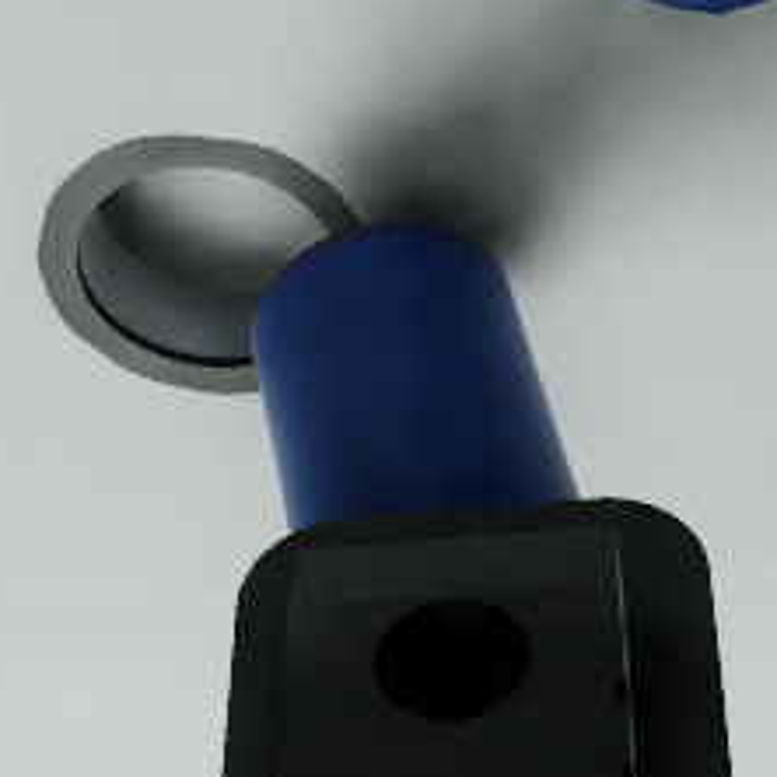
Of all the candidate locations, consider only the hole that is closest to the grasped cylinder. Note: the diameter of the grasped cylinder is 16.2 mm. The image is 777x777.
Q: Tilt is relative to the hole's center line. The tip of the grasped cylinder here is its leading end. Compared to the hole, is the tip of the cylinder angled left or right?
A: Left.
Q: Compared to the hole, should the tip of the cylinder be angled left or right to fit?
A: Right.
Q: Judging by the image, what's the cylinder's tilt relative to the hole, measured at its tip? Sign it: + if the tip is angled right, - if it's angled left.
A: -13°
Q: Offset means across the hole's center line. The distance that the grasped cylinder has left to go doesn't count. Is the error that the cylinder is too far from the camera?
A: No
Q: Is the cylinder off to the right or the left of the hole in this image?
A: The right
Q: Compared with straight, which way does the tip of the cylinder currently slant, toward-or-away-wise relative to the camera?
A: Away from the camera
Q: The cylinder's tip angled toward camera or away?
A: away
